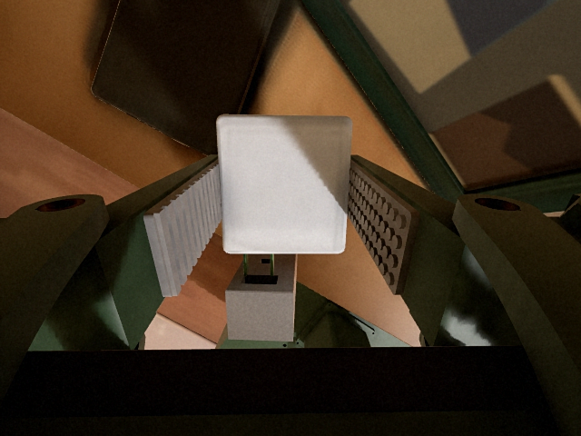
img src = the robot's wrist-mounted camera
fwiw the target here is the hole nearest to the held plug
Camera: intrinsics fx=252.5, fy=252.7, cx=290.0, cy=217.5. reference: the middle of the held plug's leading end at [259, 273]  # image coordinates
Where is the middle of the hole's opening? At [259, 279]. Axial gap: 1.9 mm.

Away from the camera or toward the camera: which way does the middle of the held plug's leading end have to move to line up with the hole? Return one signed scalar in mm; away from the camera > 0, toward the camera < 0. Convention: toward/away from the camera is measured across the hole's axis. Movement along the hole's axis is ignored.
-2.6
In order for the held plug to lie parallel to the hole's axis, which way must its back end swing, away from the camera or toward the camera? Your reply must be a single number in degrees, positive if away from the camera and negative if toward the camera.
-1
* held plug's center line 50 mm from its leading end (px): [257, 170]
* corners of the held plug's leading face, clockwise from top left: [245, 270], [273, 270], [273, 276], [243, 276]
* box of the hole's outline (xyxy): [240, 274, 278, 284]
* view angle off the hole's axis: 63°
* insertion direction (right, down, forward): [0.00, 0.97, 0.24]
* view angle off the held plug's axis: 65°
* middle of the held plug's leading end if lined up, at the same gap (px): [259, 275]
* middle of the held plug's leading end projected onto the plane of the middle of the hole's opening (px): [259, 277]
